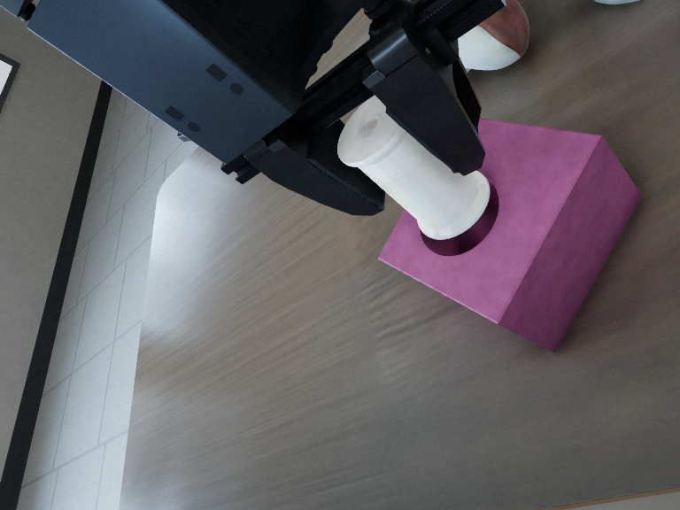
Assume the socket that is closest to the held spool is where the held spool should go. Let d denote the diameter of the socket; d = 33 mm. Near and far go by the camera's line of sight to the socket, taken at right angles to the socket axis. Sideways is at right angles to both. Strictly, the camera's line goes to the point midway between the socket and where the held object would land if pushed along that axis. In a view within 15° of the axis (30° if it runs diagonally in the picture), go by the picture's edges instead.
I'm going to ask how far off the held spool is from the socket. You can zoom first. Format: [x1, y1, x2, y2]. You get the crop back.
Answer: [310, 110, 520, 320]
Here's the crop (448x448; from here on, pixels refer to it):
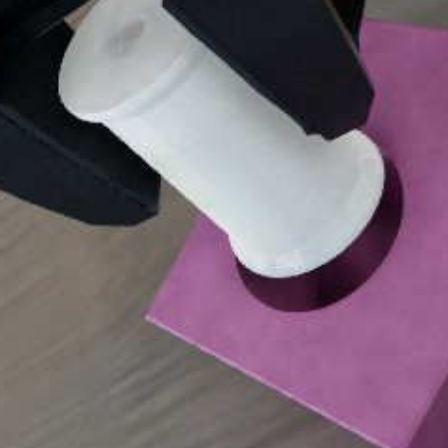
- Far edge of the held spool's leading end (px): (261, 171)
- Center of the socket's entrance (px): (314, 222)
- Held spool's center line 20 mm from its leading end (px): (240, 138)
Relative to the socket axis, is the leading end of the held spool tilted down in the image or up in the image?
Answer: Down
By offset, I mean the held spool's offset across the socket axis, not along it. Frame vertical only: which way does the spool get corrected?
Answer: Toward the bottom
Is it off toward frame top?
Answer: Yes
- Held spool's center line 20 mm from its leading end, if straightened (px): (239, 153)
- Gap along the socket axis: 2.5 mm
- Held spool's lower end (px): (305, 203)
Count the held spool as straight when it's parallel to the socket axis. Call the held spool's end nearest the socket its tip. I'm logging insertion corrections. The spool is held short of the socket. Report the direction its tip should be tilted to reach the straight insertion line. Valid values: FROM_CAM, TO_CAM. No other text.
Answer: FROM_CAM
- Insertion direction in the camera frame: [0.69, 0.33, 0.65]
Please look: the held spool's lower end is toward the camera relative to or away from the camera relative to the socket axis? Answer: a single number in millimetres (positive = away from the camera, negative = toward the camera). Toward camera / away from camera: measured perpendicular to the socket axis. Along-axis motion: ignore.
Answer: +2.1
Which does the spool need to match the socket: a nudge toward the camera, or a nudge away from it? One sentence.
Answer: It needs a nudge toward the camera.
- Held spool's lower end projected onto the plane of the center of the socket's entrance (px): (313, 209)
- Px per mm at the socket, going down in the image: 5.9
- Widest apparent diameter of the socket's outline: 195 px
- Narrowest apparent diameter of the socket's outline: 146 px
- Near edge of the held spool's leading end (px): (356, 239)
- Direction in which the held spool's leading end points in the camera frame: [0.67, 0.47, 0.58]
